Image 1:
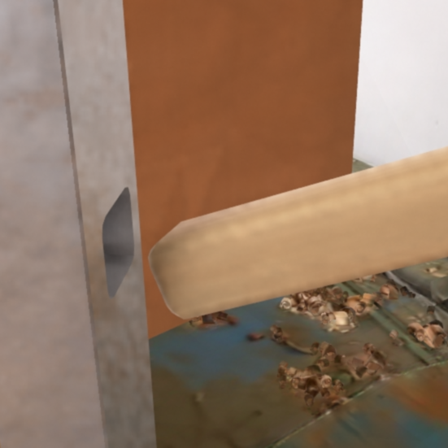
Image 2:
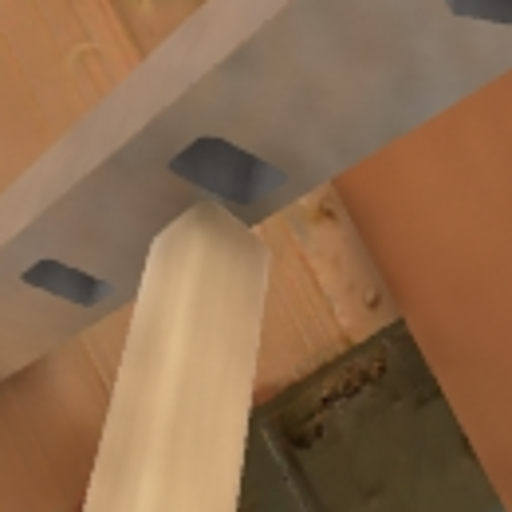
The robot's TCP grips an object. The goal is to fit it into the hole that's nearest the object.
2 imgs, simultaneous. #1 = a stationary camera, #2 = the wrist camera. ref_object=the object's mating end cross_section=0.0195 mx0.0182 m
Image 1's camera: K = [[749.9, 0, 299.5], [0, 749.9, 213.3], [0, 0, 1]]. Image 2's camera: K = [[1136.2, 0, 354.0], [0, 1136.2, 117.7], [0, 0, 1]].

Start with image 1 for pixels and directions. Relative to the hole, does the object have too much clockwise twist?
Yes.

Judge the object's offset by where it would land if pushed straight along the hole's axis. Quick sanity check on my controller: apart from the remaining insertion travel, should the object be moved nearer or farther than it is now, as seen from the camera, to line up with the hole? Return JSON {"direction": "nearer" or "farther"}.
{"direction": "nearer"}

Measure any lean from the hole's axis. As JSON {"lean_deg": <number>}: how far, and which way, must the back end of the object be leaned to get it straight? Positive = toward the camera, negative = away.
{"lean_deg": -19}

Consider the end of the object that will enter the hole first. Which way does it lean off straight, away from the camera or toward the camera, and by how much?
Away from the camera, 19°

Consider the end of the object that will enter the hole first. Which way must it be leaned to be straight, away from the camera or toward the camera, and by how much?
Toward the camera, 19°

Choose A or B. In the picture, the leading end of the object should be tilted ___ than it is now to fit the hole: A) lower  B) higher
B

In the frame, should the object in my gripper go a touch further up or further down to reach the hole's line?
up

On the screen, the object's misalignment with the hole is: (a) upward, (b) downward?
(b) downward
